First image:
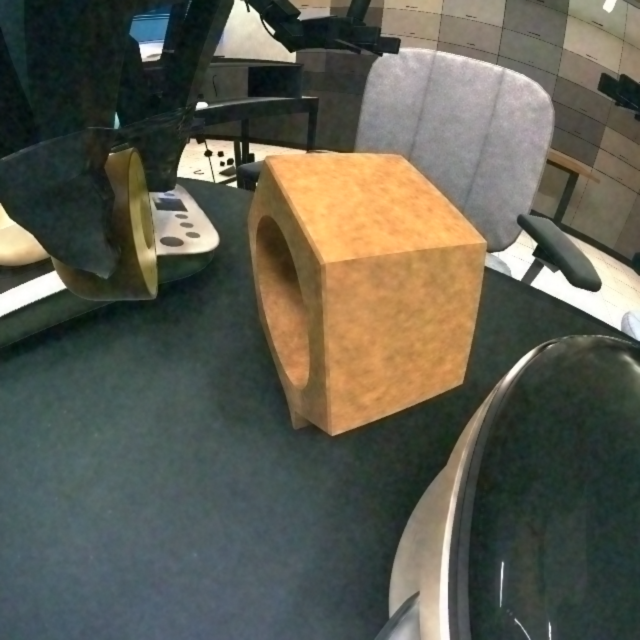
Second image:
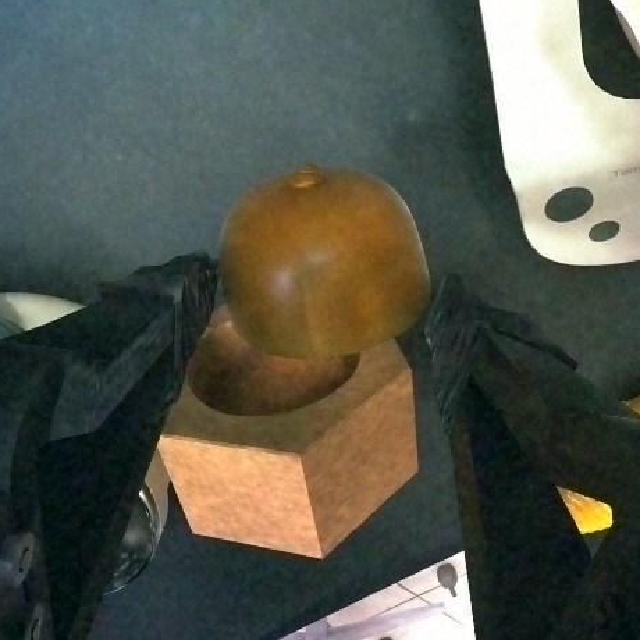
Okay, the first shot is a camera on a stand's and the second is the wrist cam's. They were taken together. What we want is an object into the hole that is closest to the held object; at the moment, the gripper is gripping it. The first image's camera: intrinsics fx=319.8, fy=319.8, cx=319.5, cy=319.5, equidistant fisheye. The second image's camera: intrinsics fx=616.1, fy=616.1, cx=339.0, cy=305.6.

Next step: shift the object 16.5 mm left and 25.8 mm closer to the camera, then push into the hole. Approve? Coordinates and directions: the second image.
Not yet. That move goes the wrong way. Move the object 16.5 mm left and 25.8 mm farther from the camera. Then push it straight in.
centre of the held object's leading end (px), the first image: (148, 221)
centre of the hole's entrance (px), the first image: (277, 302)
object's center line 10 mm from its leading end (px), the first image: (116, 228)
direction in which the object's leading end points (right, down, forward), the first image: [0.92, -0.20, 0.34]
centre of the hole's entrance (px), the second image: (274, 354)
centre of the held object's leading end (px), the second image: (329, 298)
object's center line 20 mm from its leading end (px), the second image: (316, 220)
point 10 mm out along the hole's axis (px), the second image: (267, 327)
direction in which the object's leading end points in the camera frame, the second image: [0.12, 0.81, 0.58]
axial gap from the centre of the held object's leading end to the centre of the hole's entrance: 32.7 mm
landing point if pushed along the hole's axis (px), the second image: (345, 403)
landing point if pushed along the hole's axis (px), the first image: (256, 203)
